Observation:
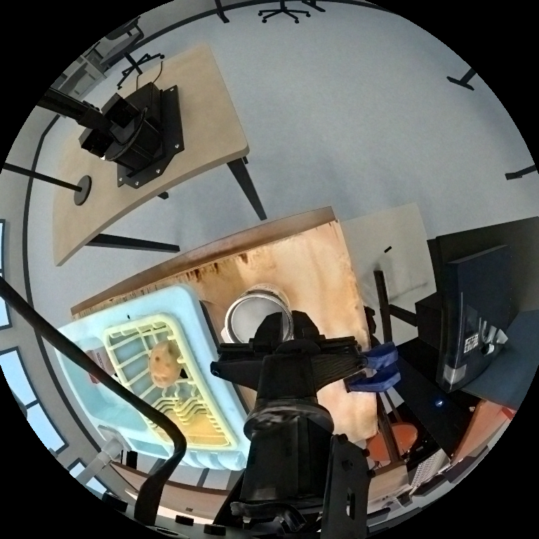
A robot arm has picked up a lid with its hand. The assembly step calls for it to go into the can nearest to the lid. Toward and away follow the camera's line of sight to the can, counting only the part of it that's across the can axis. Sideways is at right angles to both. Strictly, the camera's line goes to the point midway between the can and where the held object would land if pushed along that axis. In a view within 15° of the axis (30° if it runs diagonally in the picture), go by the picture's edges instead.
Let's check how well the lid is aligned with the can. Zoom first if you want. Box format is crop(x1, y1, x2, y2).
crop(230, 270, 330, 370)
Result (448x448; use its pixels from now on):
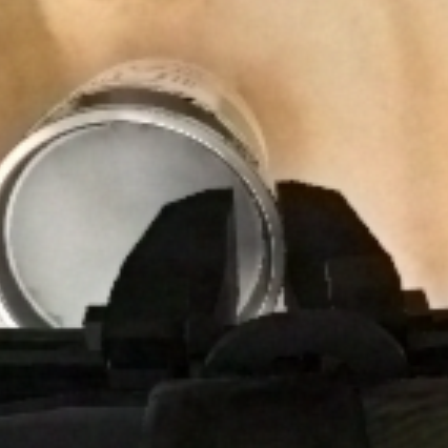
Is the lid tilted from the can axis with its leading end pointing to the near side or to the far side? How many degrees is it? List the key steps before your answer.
Leading end at (132, 241)
10 mm back along its center line: (125, 260)
If it were straight, that would be at (125, 256)
The difference has a component of 3.8 px to the far side
At about 4.76 px/mm, that's 3.8 / 4.76 = 0.8 mm
Its tail end leans asin(0.8 / 10) = 5° that way, so its leading end points to the near side
Answer: Near side, 5 degrees
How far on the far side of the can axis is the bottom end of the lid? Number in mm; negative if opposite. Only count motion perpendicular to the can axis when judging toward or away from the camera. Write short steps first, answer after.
Leading end at (132, 241), can at (133, 218)
Gap along the axis ≈ 12.0 mm
Pushed straight in, it lands at (139, 225)
Its miss has a component of 4.0 px to the far side
Scale that way ≈ 4.33 px/mm
Offset = 4.0 / 4.33 = 0.9 mm
Answer: 0.9
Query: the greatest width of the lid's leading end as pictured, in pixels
264 px
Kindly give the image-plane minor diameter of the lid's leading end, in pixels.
237 px
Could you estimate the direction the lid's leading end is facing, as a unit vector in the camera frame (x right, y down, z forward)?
[0.08, -0.12, 0.99]
